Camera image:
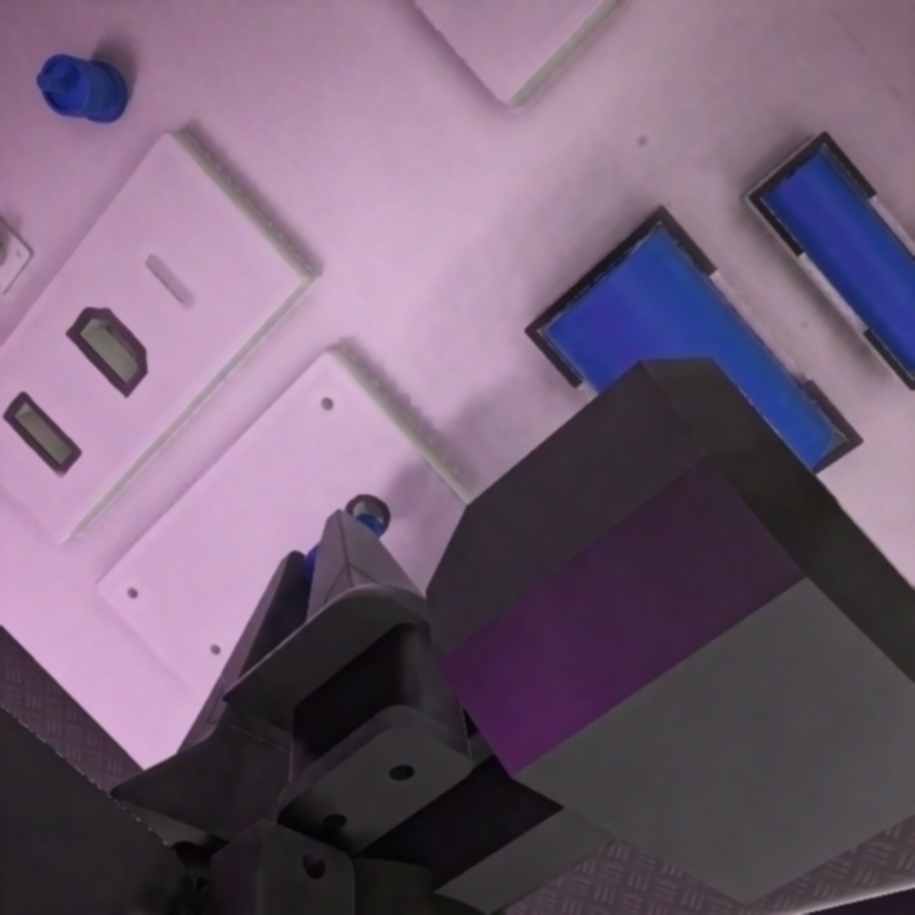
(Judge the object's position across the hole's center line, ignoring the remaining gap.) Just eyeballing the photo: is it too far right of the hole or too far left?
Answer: It's too far right.
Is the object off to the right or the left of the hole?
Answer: It's off to the right.
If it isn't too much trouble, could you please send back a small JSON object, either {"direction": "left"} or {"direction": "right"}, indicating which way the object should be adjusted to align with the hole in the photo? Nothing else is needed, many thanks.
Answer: {"direction": "left"}
